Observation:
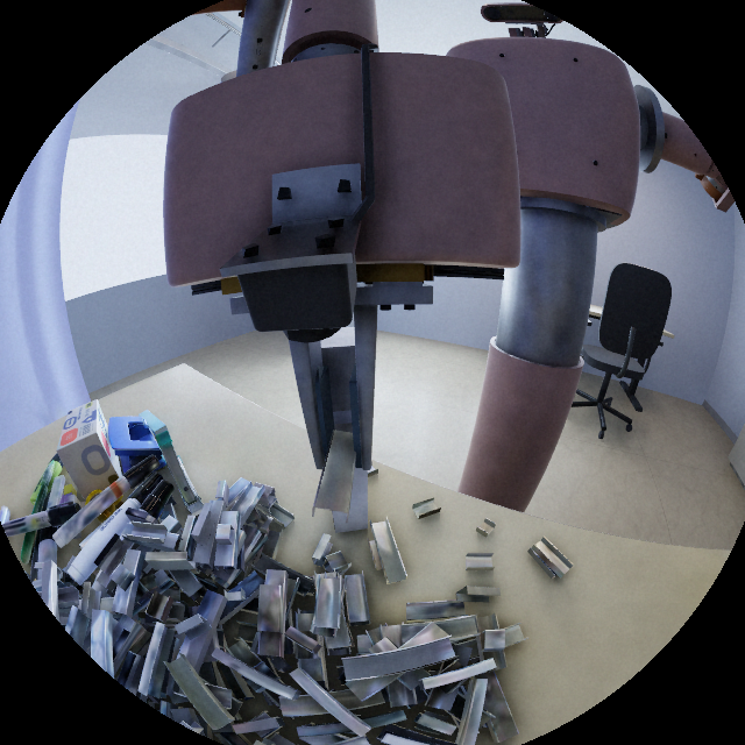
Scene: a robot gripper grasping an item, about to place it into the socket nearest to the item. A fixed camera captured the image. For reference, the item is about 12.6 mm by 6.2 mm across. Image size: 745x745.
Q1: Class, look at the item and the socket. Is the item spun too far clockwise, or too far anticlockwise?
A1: clockwise

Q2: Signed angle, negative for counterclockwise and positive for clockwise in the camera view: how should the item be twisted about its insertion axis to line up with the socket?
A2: -10°

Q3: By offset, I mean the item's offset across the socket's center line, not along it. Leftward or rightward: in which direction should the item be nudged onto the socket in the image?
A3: Rightward

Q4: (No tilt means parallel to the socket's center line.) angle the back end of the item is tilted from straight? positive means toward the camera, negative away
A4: +4°

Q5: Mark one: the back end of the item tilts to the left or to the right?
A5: left

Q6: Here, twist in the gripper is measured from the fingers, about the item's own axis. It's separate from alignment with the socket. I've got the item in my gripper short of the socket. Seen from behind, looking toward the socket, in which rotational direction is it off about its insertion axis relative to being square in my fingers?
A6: Clockwise

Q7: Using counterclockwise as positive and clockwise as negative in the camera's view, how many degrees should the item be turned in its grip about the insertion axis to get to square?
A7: +12°

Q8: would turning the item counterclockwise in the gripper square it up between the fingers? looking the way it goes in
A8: yes
